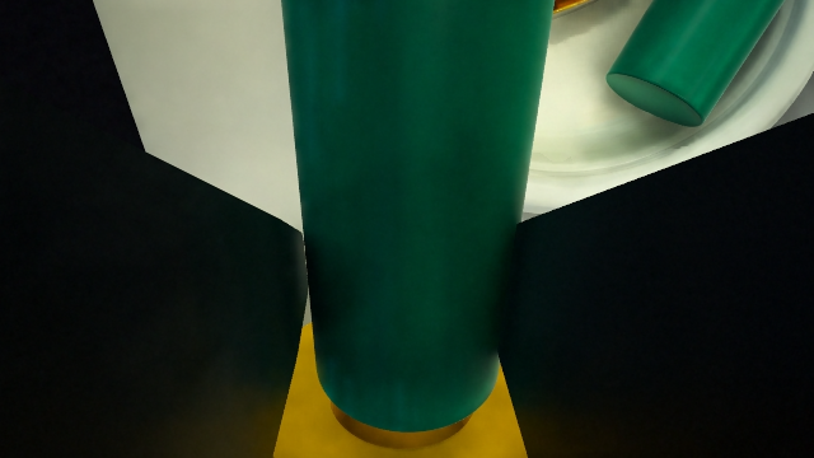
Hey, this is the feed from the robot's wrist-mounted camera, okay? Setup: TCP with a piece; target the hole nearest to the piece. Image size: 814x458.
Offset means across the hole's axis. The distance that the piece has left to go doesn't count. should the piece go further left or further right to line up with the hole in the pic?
further left

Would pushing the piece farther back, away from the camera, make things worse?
No

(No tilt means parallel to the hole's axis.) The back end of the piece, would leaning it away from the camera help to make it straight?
Yes

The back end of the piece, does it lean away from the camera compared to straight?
No

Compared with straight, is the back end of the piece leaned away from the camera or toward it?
Toward the camera
